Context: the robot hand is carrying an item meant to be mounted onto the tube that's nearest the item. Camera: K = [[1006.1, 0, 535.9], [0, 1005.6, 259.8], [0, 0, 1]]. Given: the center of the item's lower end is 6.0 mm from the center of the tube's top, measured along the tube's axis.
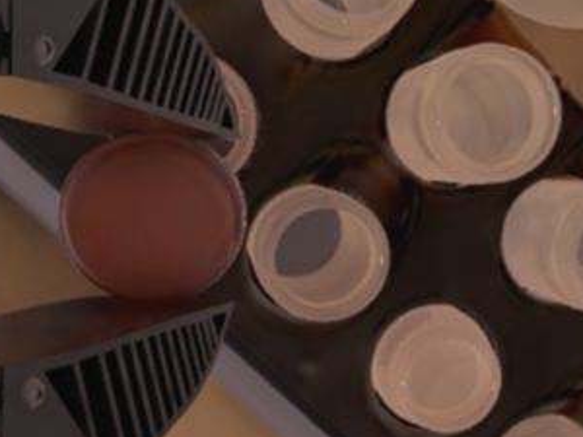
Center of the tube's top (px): [182, 118]
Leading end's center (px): [158, 214]
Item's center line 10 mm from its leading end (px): [155, 216]
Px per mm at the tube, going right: 5.6
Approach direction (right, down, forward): [-0.30, -0.09, 0.95]
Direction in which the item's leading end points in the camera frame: [-0.29, -0.08, 0.95]
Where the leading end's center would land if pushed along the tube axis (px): [160, 213]
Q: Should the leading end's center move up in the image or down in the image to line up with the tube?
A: Up
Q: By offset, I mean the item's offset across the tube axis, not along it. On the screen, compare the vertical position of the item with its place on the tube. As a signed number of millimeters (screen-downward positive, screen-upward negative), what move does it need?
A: -17.8 mm
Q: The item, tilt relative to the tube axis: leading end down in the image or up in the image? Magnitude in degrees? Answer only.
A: 1° down
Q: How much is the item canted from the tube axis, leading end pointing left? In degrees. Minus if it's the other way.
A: -1
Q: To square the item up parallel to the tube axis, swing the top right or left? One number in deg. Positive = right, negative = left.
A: 1
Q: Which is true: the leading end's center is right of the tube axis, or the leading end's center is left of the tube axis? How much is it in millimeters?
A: 4.5 mm left
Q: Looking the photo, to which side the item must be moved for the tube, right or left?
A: Right
